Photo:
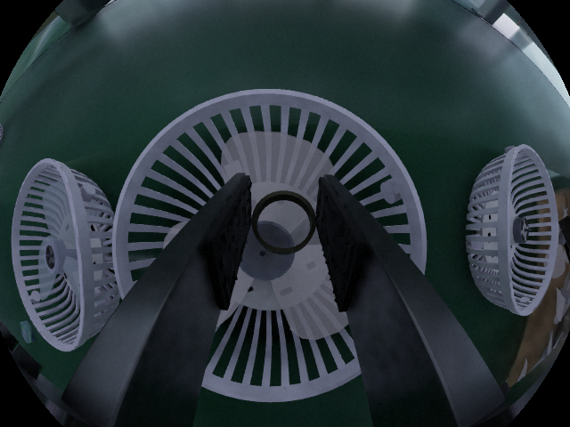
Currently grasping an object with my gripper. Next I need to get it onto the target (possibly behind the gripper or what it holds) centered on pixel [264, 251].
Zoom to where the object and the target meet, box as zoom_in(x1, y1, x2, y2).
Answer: zoom_in(170, 150, 370, 350)
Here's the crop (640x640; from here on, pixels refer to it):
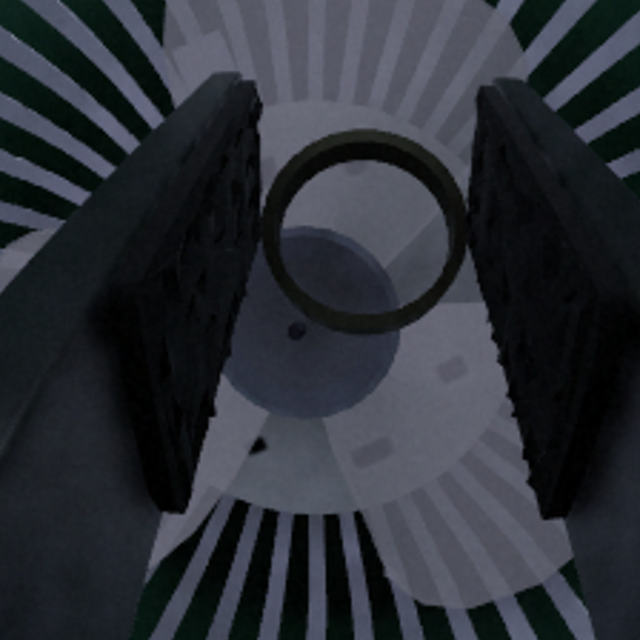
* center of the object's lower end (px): (364, 238)
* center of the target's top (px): (302, 324)
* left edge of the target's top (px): (208, 323)
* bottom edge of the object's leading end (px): (364, 336)
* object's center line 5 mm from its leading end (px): (364, 229)
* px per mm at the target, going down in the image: 6.5
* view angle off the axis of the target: 7°
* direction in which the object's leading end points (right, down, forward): [-0.02, 0.31, 0.95]
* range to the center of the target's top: 10.4 cm

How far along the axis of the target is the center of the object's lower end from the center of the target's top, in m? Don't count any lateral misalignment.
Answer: Unclear from nearly end-on: probably 0.000 to 0.006 m. A look from the side would settle it.
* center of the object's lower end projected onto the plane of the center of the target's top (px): (364, 239)
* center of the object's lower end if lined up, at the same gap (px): (300, 327)

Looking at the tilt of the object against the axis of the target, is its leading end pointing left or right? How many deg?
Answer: 0°

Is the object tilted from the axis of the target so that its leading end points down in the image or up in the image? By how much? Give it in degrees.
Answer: 13° down

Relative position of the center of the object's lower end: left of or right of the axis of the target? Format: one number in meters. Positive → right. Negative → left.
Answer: +0.009

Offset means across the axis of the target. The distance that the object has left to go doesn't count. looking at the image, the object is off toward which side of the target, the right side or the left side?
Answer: the right side

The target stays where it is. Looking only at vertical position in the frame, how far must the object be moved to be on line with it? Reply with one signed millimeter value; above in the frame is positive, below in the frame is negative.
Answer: -13 mm

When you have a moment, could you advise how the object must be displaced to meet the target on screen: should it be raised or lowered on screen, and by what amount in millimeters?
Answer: Lowered, 13 mm
